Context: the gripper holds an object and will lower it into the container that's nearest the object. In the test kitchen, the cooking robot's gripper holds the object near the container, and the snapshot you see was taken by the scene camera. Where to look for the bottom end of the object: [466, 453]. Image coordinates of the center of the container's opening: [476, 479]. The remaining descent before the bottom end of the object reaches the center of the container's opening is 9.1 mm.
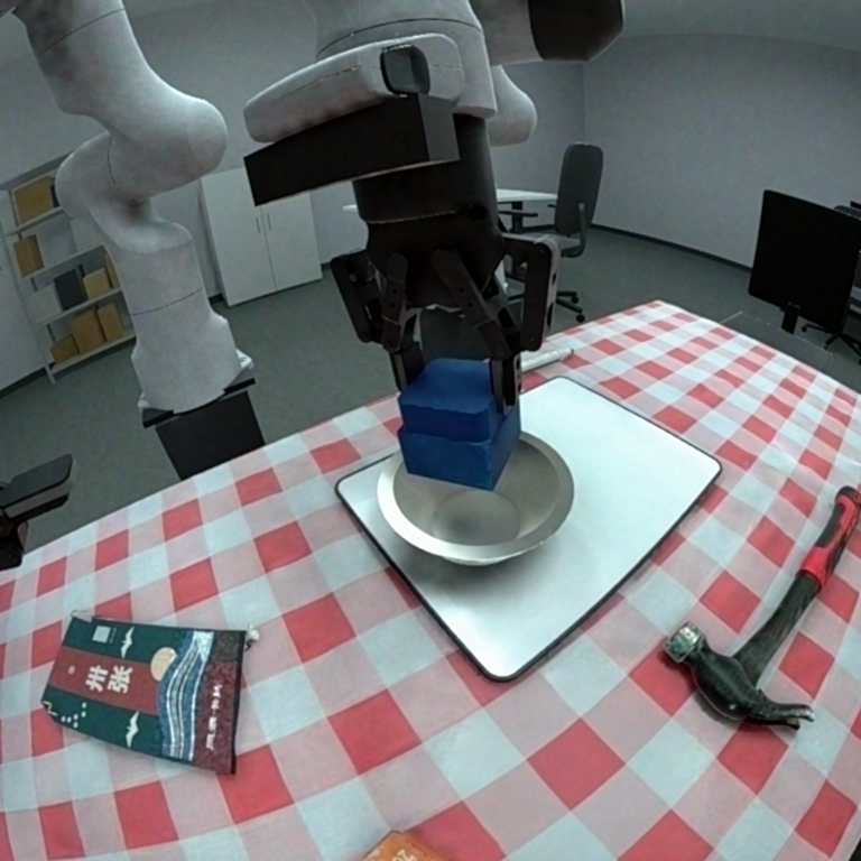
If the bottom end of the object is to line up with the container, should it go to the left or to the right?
right

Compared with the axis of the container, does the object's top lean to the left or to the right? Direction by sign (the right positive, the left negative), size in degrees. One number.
-6

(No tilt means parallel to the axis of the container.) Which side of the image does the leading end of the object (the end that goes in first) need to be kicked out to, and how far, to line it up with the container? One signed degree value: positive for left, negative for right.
6°

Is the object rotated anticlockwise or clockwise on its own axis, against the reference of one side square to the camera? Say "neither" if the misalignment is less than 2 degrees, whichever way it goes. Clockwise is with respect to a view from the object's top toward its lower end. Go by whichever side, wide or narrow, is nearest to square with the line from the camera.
clockwise

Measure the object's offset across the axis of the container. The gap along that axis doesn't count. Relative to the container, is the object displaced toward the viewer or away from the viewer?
Away from the viewer

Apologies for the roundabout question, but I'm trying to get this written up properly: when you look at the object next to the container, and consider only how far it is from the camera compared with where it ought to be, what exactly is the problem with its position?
It's too far from the camera
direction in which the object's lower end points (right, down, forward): [0.17, 0.80, 0.58]
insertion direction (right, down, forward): [0.07, 0.81, 0.59]
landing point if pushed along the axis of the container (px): [466, 463]
